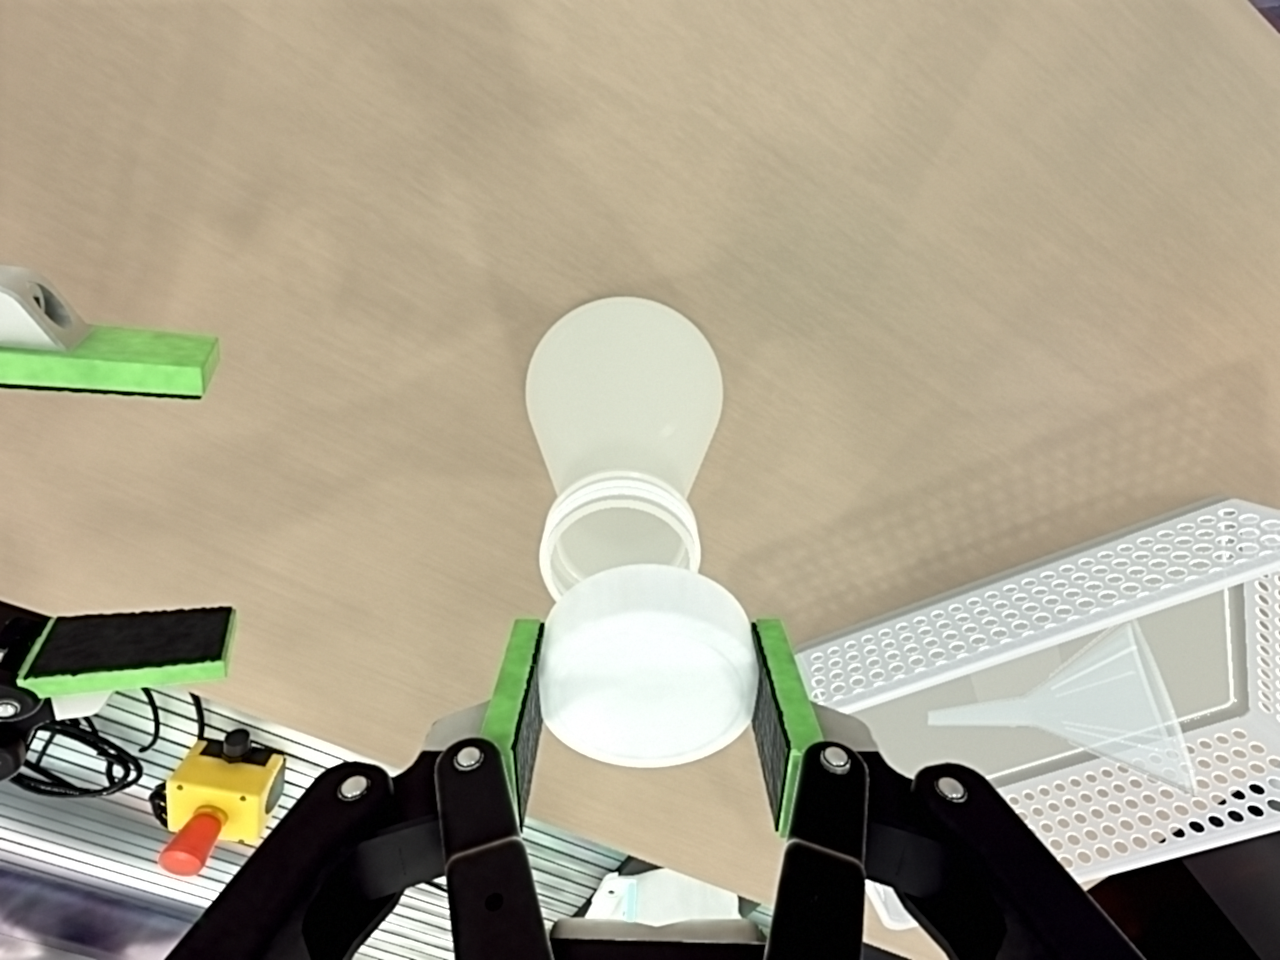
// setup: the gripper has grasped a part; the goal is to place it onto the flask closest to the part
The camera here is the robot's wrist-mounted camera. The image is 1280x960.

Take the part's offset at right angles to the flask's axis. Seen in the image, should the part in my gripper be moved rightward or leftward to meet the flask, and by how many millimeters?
Leftward, 7 mm

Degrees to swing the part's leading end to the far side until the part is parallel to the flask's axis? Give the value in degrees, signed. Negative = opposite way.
5

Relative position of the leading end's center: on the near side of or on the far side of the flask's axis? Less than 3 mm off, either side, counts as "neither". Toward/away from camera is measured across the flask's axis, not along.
far side

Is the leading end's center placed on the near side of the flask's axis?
no

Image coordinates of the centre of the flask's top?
(621, 569)

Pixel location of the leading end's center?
(647, 642)

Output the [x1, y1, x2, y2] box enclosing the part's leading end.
[543, 562, 750, 710]

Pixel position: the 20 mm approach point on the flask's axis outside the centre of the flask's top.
(620, 612)

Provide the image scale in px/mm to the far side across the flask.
2.9

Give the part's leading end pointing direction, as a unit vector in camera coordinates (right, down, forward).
[0.00, -0.52, 0.85]

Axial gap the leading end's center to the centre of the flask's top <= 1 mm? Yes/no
no

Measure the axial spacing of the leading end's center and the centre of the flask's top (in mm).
23

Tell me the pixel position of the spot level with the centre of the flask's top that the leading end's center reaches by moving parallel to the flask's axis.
(645, 589)

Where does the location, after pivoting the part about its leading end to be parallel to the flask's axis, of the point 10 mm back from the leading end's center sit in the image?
(648, 669)

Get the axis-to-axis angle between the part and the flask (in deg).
5
